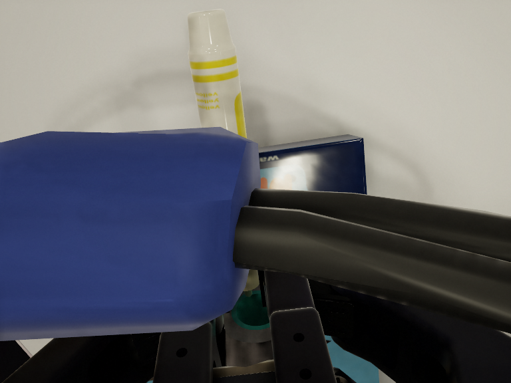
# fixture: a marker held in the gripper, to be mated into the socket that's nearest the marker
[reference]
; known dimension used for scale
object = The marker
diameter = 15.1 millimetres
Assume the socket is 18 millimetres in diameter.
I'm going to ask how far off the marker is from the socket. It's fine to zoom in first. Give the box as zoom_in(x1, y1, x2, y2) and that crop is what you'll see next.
zoom_in(200, 260, 310, 370)
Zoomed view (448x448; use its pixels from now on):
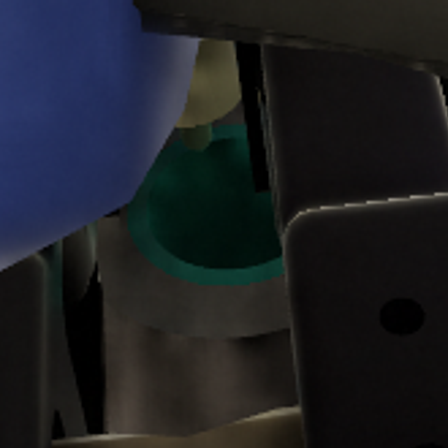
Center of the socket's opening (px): (234, 200)
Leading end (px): (198, 146)
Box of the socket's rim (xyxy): [147, 136, 323, 269]
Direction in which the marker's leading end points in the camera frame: [0.11, 0.88, 0.45]
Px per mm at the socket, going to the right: 9.9
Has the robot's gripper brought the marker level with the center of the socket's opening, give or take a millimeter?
Yes
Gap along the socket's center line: 0.1 mm
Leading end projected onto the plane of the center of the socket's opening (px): (198, 147)
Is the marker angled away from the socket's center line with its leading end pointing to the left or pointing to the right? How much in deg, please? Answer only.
0°
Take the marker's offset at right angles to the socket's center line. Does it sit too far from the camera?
Yes.
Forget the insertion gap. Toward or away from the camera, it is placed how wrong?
Too far away from the camera
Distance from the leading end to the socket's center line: 8.8 mm
